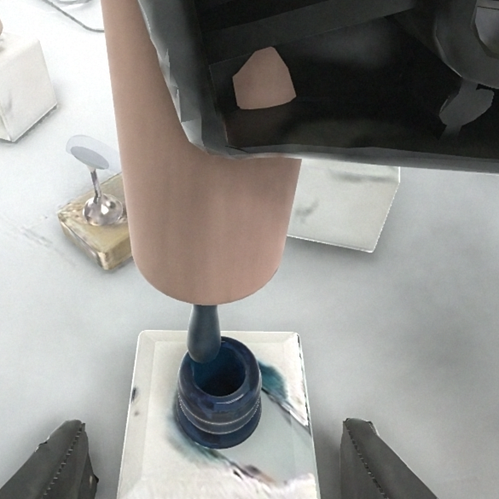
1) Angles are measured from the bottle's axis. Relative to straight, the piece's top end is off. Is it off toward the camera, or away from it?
toward
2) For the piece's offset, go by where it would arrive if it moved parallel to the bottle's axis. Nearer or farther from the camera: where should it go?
nearer
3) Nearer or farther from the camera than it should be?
farther
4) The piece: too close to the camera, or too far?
Too far
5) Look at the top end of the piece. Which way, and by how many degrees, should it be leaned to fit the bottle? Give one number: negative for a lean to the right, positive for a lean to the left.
+2°
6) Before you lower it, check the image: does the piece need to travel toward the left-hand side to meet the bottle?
No
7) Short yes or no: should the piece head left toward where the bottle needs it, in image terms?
No
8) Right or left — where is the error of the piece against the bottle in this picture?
Left
